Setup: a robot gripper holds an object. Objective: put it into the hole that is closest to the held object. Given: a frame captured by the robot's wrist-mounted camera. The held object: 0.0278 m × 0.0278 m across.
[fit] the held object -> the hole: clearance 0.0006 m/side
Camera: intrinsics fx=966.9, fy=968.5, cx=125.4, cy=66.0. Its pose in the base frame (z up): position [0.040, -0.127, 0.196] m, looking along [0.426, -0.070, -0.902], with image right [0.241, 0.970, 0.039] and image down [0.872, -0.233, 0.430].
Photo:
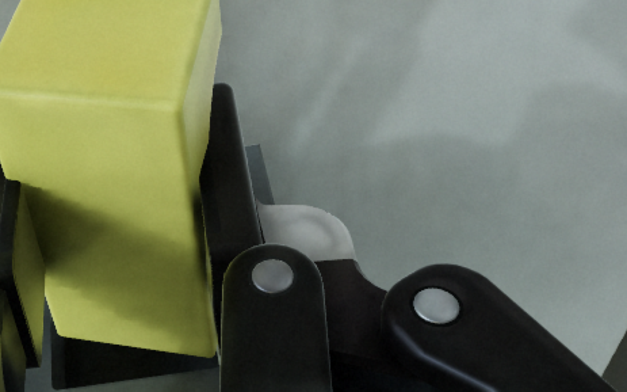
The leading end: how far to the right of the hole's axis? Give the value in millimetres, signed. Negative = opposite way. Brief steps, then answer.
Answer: Leading end at (151, 280), hole at (129, 306)
Gap along the axis ≈ 3.6 mm
Pushed straight in, it lands at (154, 292)
Its miss has a component of 26.7 px right
Scale that way ≈ 5.51 px/mm
Offset = 26.7 / 5.51 = 4.8 mm
So: 4.8
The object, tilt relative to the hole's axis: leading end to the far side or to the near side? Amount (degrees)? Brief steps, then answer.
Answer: Leading end at (151, 280)
50 mm back along its center line: (112, 81)
If it were straight, that would be at (113, 76)
The difference has a component of 4.0 px to the near side
At about 4.6 px/mm, that's 4.0 / 4.6 = 0.9 mm
Its back end leans asin(0.9 / 50) = 1° that way, so its leading end points to the far side
So: Far side, 1 degree
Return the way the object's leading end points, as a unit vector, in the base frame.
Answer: [0.95, -0.09, -0.29]
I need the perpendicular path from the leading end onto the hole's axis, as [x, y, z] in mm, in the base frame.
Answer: [0.2, -4.7, 2.1]
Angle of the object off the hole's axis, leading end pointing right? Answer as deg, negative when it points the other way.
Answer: 0
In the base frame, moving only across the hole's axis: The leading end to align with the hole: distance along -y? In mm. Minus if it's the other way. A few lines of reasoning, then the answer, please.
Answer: Move right ≈ -4.9 mm, along [0.07, 0.99, -0.08]
Move to the far side ≈ -1.8 mm, along [-0.28, -0.05, -0.96]
y: -4.9 × 0.99 + -1.8 × -0.05 = -4.8 mm
So: 4.8
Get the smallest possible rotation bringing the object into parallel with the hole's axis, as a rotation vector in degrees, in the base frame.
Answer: [0, -1, 0]
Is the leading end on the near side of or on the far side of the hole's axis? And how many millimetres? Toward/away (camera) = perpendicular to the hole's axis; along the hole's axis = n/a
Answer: Far side, 1.8 mm
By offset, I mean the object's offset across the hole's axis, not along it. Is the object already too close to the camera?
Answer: No
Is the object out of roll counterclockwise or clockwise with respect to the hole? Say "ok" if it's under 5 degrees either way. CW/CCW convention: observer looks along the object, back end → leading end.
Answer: Clockwise
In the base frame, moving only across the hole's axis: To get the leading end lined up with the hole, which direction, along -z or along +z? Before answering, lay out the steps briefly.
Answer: Move right ≈ -4.9 mm, along [0.07, 0.99, -0.08]
Move to the far side ≈ -1.8 mm, along [-0.28, -0.05, -0.96]
z: -4.9 × -0.08 + -1.8 × -0.96 = 2.1 mm
So: +z
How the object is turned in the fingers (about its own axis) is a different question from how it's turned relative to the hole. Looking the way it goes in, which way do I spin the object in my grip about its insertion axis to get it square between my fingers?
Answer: Counterclockwise
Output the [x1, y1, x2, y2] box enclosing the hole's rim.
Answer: [48, 231, 221, 391]
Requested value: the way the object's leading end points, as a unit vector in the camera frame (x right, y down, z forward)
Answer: [0.13, 0.73, 0.67]
